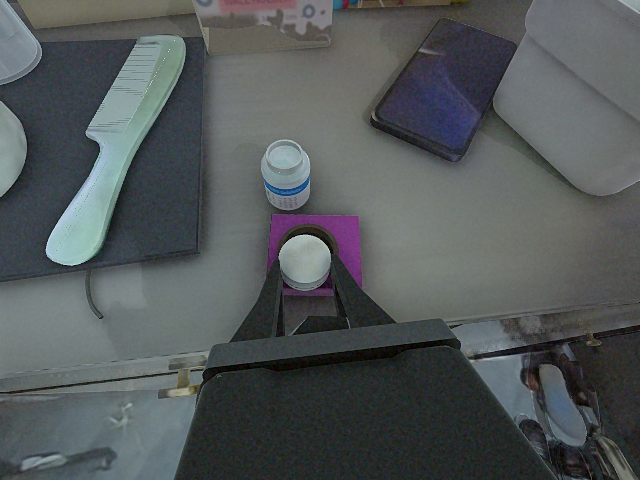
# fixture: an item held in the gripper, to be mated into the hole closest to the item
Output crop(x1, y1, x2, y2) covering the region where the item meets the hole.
crop(210, 200, 360, 350)
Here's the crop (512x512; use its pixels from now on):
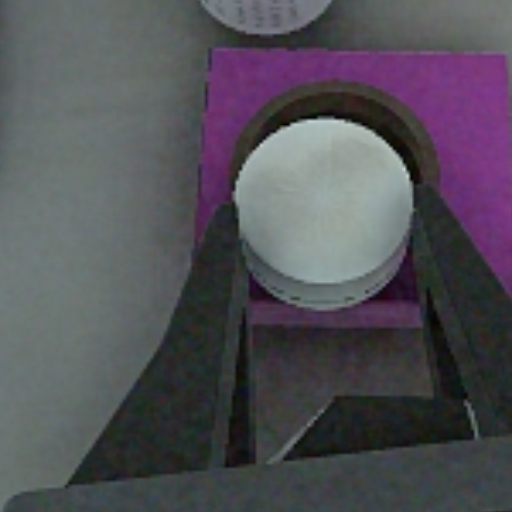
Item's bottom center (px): (323, 225)
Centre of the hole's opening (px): (335, 172)
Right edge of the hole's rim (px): (425, 170)
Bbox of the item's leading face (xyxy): [237, 146, 409, 309]
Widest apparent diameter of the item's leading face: 173 px
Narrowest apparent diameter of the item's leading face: 162 px
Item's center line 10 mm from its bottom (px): (324, 202)
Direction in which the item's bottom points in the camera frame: [-0.06, 0.42, 0.91]
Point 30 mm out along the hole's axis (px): (334, 90)
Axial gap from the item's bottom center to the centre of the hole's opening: 5.2 mm
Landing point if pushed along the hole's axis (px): (324, 236)
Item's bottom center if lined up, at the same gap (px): (335, 160)
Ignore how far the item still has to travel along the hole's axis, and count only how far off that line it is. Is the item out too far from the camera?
No
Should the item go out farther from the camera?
Yes
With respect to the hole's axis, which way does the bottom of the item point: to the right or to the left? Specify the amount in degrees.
Left, 1 deg
